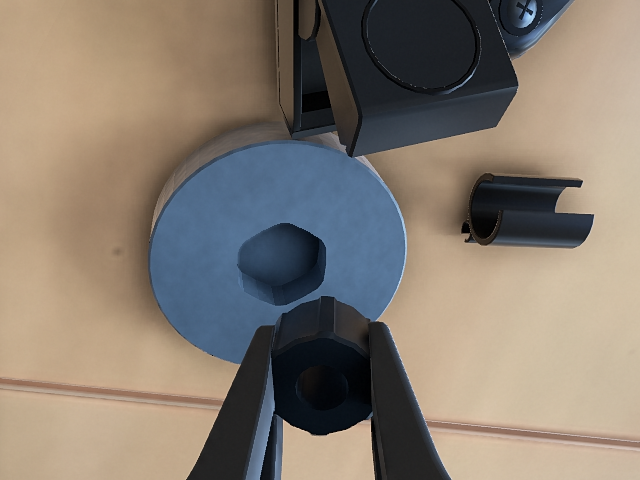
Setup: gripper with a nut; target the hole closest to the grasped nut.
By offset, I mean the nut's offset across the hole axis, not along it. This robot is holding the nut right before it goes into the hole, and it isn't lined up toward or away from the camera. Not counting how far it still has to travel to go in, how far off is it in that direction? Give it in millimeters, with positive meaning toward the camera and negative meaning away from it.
-1.4 mm
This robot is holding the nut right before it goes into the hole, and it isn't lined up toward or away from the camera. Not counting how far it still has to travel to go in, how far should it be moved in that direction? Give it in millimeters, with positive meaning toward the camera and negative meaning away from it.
+1.4 mm
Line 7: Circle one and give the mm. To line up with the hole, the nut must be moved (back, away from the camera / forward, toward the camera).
Forward, toward the camera, 1.4 mm
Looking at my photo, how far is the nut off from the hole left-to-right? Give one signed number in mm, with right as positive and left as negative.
+4.5 mm
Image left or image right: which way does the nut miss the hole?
Image right
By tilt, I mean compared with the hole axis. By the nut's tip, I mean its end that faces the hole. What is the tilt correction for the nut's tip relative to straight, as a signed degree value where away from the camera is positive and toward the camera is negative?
-10°
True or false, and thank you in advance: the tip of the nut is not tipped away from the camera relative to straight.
False
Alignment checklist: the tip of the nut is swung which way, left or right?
right
